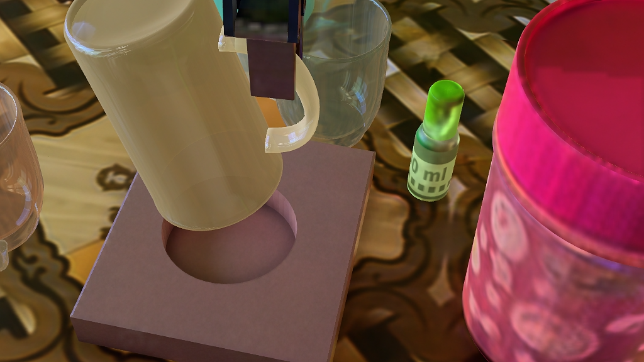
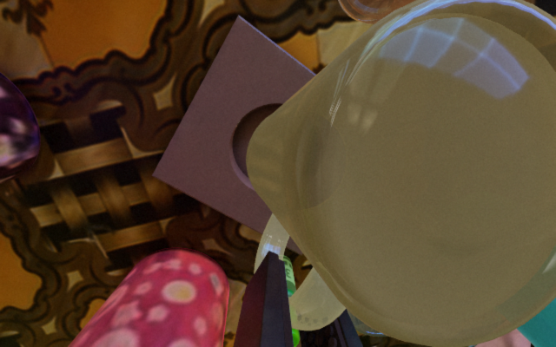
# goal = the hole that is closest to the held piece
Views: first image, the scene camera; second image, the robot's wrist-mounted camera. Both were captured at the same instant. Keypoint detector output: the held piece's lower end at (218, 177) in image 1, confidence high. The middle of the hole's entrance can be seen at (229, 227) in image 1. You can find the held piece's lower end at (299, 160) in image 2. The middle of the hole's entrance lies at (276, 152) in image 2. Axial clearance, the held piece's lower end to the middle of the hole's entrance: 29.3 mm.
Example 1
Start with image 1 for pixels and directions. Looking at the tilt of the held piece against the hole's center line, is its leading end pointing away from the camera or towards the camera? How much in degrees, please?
4° towards
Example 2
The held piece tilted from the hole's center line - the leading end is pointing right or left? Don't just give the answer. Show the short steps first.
Leading end at (218, 177)
50 mm back along its center line: (188, 117)
If it were straight, that would be at (212, 117)
The difference has a component of 23.8 px left
At about 1.87 px/mm, that's 23.8 / 1.87 = 12.7 mm
Its rear end leans asin(12.7 / 50) = 15° that way, so its leading end points right
=> right
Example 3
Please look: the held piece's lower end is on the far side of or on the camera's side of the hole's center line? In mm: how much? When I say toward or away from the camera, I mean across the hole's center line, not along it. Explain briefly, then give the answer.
Image 1: leading end at (218, 177), hole at (229, 227)
Image 2: leading end at (299, 160), hole at (276, 152)
Let g be the gap along the axis, d the offset away from image 1's camera, and s the offset to the right in image 1
s ≈ -4.1 mm
In image 1 it looks 29.4 mm out along the axis: 0.6 g + 0.8 d + 0.01 s = 29.4
In image 2 it looks 15.0 mm across the axis (right is positive): 0.89 d - 0.46 s = 15.0
Solving: g = 29.4 mm, d = 14.7 mm
=> 14.7 mm to the far side
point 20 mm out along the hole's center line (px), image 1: (227, 206)
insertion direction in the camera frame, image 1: [-0.04, 0.64, 0.76]
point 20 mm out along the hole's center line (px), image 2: (278, 158)
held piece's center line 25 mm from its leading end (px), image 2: (310, 162)
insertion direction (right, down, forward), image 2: [-0.06, -0.32, 0.95]
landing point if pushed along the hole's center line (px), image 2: (294, 151)
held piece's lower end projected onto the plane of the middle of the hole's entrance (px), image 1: (221, 208)
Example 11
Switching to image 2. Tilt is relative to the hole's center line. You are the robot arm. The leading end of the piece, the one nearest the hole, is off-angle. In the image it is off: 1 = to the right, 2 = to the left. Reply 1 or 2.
2
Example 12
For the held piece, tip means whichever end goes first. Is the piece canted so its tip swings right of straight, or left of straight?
Left
